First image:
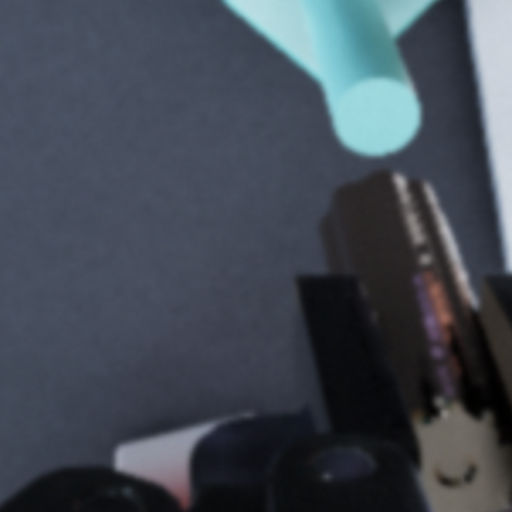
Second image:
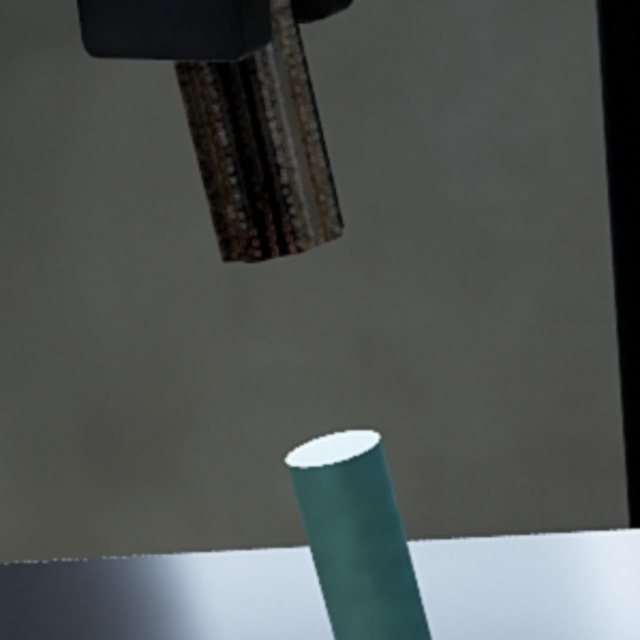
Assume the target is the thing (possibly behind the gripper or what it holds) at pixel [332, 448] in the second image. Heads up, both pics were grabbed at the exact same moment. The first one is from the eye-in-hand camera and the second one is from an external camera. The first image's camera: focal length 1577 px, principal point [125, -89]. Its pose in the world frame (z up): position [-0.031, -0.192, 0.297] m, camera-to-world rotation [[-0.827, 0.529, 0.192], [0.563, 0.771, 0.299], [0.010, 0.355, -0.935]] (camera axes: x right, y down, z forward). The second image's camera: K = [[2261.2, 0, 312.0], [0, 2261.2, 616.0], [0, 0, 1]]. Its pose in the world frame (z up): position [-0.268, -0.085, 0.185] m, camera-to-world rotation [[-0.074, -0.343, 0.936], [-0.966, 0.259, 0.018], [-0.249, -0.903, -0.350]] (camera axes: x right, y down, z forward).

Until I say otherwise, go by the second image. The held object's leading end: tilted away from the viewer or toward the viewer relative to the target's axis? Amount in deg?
0°

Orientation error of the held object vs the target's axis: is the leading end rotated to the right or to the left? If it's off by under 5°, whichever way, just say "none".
none

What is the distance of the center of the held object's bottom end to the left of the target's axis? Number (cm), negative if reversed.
-0.06

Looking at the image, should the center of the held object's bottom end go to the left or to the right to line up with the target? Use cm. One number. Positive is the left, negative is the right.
0.06

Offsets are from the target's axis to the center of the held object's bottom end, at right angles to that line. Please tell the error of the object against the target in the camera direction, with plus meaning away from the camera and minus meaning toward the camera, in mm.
+3.6 mm

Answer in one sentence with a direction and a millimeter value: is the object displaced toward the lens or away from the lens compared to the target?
It is displaced 3.6 mm away from the lens.
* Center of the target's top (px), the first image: [377, 117]
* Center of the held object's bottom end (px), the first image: [382, 226]
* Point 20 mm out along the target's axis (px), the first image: [402, 193]
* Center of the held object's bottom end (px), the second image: [283, 243]
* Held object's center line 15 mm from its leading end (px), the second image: [254, 119]
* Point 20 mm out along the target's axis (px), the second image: [291, 291]
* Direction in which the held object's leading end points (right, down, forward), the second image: [0.22, 0.91, 0.36]
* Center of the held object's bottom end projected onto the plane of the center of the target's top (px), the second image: [335, 439]
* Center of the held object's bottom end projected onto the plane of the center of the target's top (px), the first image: [352, 126]

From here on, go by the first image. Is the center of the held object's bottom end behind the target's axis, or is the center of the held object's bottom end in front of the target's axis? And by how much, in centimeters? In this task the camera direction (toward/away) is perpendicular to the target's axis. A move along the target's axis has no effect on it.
0.04 cm behind
